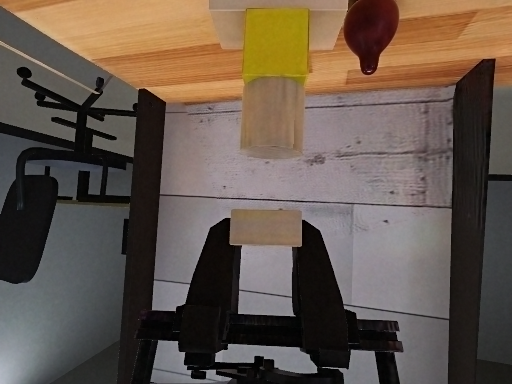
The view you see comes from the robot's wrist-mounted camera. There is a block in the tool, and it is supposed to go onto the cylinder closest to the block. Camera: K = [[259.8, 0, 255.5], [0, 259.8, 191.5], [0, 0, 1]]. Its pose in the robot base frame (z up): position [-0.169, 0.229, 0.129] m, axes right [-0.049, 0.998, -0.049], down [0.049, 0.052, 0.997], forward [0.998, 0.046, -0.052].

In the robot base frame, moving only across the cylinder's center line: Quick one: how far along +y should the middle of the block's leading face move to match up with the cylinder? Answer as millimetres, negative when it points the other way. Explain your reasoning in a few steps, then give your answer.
Move right ≈ 0.6 mm, along [-0.09, 1.00, 0.00]
Move farther from the camera ≈ -2.0 mm, along [1.00, 0.09, 0.00]
y: 0.6 × 1.0 + -2.0 × 0.09 = 0.4 mm
Answer: +0.4
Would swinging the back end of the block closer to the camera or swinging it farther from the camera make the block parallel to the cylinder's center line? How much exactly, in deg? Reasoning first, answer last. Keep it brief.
If it were straight, the block would be seen about 92° from end-on
It's seen about 83° from end-on
Its back end leans 92 - 83 = 9° closer to the camera, so its leading end points farther from the camera
Answer: Farther, 9 degrees
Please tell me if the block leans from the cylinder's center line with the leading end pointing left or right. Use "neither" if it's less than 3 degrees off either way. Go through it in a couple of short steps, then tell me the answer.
Leading end at (266, 213)
10 mm back along its center line: (266, 235)
If it were straight, that would be at (265, 235)
The difference has a component of 0.6 px right
At about 2.16 px/mm, that's 0.6 / 2.16 = 0.3 mm
Its back end leans asin(0.3 / 10) = 2° that way, so its leading end points left
Answer: neither
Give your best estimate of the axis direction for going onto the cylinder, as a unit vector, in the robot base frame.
[0.00, 0.00, -1.00]
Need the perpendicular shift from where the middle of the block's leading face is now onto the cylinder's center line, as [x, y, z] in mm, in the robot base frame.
[-2.0, 0.4, 0.0]
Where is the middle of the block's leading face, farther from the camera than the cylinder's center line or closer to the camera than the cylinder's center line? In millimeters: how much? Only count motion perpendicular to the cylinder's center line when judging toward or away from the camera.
Unclear from this view: probably between 0.0 mm and 10.0 mm farther. A closer look or another angle would help.
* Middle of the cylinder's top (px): (270, 154)
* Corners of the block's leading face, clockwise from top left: (230, 208), (301, 210), (295, 217), (239, 216)
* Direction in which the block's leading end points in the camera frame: [0.03, -0.98, 0.20]
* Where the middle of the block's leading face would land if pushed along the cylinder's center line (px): (269, 154)
